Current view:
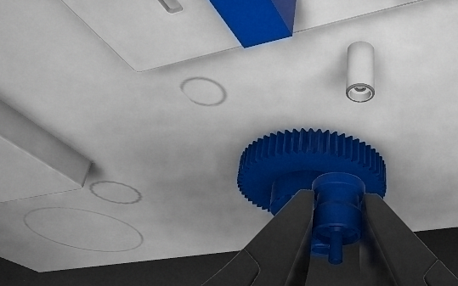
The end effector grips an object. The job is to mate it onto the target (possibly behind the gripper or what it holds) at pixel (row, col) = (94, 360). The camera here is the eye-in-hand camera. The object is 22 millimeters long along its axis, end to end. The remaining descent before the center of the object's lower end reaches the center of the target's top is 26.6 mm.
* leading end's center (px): [338, 184]
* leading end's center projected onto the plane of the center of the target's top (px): [341, 107]
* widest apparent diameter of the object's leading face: 53 px
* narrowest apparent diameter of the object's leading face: 26 px
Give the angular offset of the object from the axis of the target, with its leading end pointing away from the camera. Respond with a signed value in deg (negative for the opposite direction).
1
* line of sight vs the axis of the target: 51°
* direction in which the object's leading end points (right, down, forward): [0.04, -0.84, 0.54]
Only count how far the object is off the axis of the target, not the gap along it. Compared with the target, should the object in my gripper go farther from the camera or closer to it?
It should go closer to the camera.
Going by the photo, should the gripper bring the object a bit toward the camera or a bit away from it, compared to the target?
A bit toward the camera, 6.5 mm.
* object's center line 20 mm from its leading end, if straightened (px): [336, 254]
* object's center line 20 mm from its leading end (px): [335, 253]
